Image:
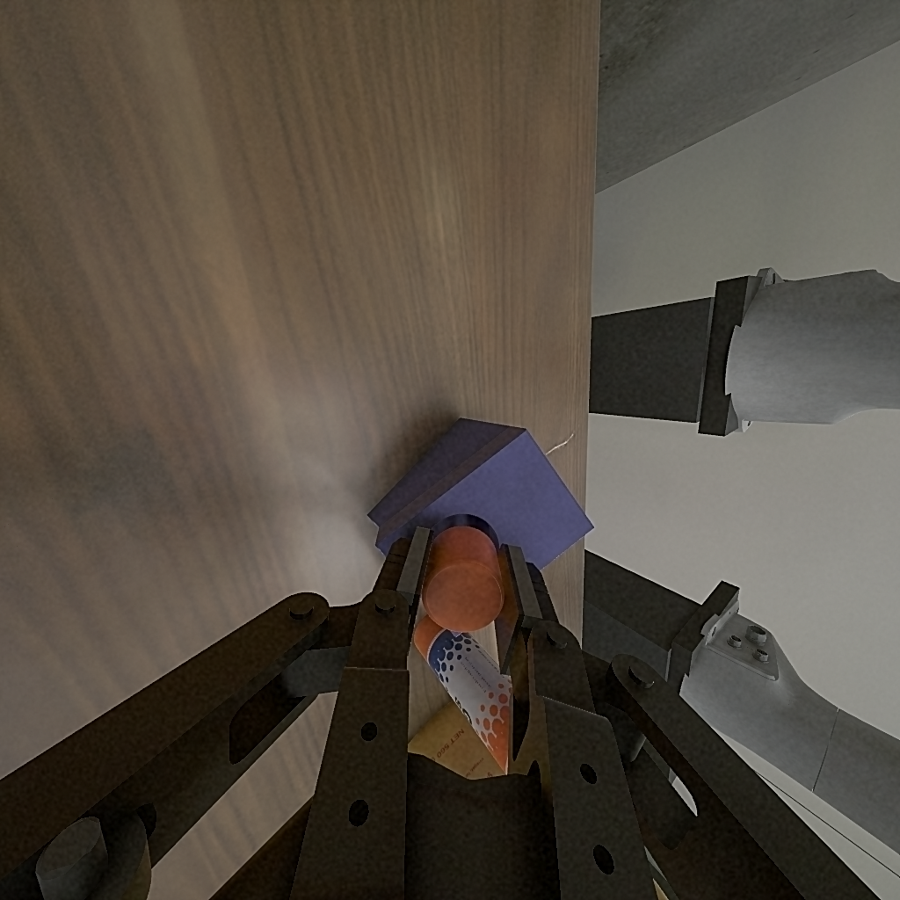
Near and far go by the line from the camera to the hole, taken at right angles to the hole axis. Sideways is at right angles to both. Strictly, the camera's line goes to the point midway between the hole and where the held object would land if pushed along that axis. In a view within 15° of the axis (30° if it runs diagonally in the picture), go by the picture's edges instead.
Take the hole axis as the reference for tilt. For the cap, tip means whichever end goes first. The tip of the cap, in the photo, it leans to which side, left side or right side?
right
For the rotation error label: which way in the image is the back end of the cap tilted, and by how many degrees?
Left, 11°
